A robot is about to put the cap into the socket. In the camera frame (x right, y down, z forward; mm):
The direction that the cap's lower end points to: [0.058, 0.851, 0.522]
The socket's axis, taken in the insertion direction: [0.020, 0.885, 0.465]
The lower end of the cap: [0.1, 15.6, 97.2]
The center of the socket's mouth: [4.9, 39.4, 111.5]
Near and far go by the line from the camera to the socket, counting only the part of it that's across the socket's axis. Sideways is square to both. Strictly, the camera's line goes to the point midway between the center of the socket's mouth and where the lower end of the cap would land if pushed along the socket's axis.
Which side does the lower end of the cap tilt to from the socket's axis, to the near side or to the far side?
Far side
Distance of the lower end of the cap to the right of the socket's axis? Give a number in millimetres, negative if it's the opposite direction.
-4.3
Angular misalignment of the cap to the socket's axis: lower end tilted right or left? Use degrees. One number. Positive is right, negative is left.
+2
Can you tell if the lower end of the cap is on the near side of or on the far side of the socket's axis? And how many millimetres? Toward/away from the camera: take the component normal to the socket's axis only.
1.6 mm to the near side
